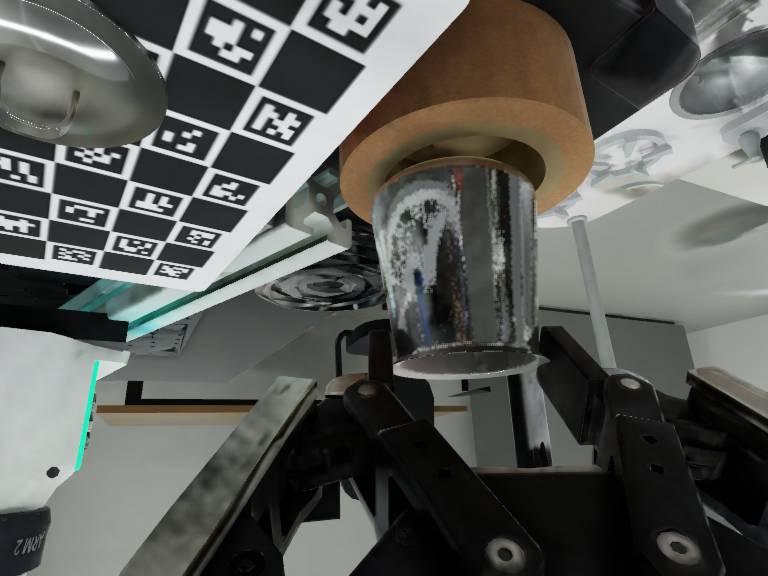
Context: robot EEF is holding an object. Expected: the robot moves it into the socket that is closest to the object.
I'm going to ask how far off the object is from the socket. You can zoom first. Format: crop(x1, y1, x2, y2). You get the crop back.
crop(260, 60, 660, 460)
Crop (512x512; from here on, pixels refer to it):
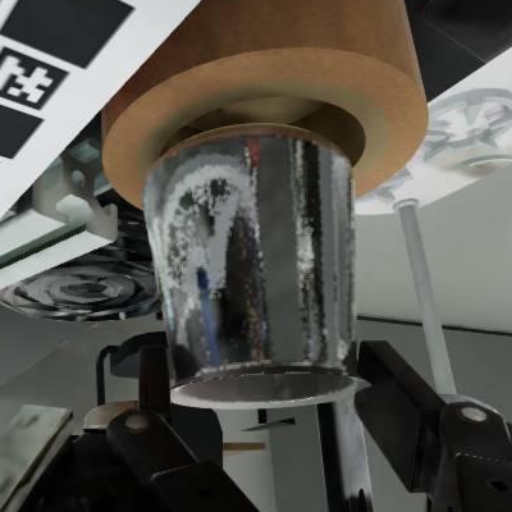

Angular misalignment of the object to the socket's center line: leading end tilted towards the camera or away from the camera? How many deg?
0.6° away

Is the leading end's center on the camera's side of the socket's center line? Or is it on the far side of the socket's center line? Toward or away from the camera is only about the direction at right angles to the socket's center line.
camera's side

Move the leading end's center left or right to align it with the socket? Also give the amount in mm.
5.3 mm right

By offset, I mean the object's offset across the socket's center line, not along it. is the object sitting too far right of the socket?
no

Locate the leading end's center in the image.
(244, 175)

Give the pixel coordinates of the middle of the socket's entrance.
(259, 160)

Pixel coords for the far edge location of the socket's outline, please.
(263, 206)

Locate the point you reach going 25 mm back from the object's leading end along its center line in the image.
(249, 249)

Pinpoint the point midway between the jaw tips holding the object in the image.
(260, 370)

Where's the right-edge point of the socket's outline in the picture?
(365, 146)

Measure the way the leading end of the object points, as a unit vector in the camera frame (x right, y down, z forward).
[-0.02, -0.94, 0.34]

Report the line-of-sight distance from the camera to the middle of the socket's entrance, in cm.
20.0 cm

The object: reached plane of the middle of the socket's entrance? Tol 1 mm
no

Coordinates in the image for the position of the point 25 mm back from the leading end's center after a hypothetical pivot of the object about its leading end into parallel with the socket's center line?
(251, 249)

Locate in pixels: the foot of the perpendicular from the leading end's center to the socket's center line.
(262, 180)

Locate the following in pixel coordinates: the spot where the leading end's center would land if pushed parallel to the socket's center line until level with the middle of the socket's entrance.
(242, 155)

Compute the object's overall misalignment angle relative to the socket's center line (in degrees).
1.4
